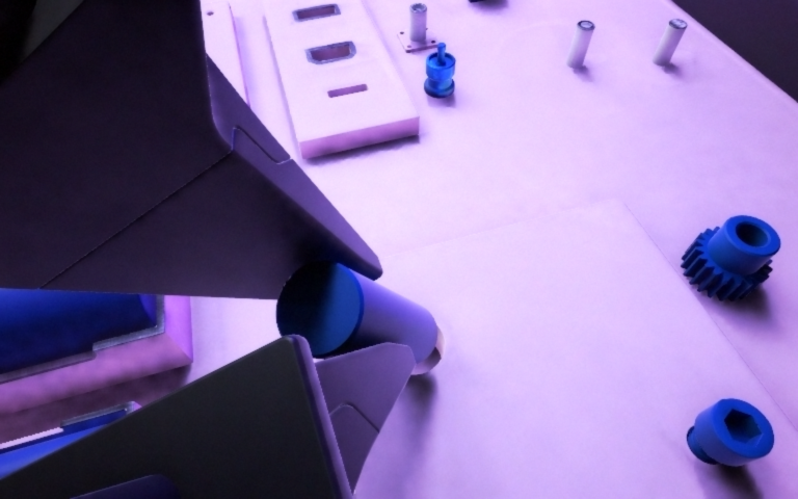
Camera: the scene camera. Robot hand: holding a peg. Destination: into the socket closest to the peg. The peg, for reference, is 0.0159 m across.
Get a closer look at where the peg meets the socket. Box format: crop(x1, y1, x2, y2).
crop(200, 140, 550, 490)
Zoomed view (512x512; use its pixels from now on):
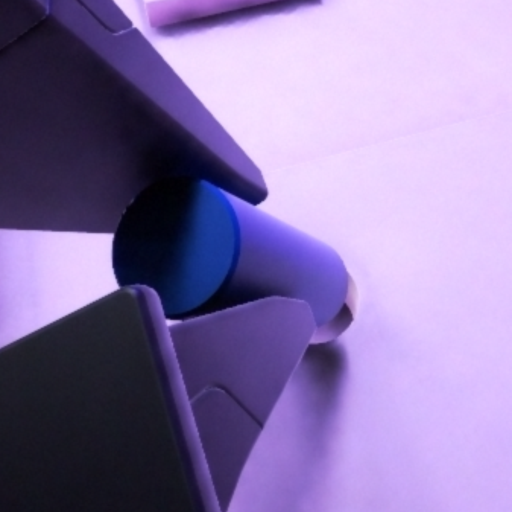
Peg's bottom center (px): (304, 283)
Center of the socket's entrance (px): (312, 298)
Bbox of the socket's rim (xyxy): [266, 256, 358, 342]
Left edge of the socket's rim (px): (265, 297)
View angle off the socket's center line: 24 deg
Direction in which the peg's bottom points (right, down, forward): [0.31, 0.25, 0.92]
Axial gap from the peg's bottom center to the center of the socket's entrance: 9 mm
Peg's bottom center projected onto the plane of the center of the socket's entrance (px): (304, 304)
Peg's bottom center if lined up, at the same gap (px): (312, 276)
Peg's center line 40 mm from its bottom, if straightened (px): (303, 147)

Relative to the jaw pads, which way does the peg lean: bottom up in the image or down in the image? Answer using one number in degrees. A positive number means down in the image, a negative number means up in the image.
+1

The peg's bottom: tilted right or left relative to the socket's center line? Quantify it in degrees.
Right, 17 deg

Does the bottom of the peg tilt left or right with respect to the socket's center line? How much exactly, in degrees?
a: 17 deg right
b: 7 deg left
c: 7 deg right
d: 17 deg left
a

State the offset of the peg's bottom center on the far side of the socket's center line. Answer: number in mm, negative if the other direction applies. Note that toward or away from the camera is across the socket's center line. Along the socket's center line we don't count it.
-1

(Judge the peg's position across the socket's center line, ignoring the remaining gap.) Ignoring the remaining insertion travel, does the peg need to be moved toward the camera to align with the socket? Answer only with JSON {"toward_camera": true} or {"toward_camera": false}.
{"toward_camera": false}

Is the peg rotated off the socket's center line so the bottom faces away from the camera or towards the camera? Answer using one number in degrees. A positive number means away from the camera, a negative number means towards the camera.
+21
